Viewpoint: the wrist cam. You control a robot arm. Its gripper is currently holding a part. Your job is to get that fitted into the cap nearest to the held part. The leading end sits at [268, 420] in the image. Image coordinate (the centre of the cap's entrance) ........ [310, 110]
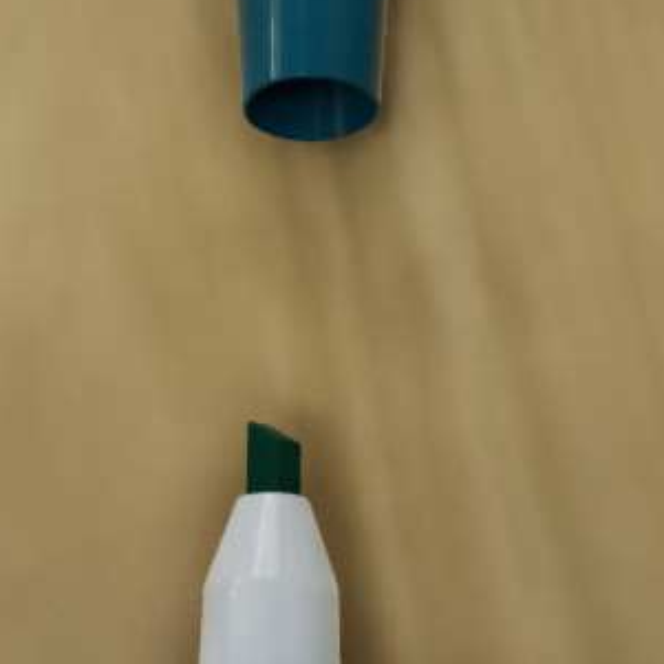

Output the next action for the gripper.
Move the part 4.0 mm right and 3.5 mm away from the camera. Then push it straight in.
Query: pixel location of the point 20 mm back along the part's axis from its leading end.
[263, 637]
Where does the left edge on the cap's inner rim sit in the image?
[245, 110]
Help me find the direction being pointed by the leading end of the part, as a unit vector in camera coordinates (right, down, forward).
[0.02, -0.98, 0.19]
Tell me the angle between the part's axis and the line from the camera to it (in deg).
75.6°
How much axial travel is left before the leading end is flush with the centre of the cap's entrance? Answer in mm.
32.7 mm
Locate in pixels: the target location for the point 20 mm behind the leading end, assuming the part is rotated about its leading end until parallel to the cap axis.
[266, 637]
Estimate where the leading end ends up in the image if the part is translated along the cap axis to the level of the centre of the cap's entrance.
[270, 92]
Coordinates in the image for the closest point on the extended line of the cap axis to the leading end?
[310, 429]
